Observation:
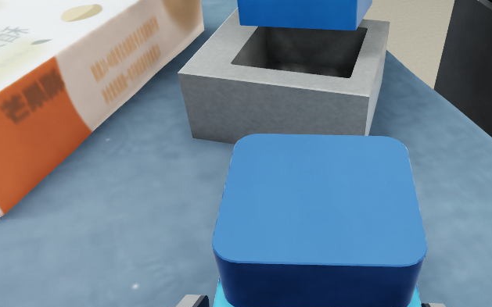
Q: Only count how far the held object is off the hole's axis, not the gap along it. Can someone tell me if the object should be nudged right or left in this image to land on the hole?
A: It should be nudged left.
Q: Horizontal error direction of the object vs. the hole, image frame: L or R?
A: R
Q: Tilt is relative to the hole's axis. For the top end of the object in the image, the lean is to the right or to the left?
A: left
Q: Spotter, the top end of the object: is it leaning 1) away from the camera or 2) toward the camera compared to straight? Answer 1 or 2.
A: 1
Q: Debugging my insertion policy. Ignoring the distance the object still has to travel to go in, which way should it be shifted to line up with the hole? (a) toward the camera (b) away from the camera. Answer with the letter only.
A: a
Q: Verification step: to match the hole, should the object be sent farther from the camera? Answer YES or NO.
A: NO
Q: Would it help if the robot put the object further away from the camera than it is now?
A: No
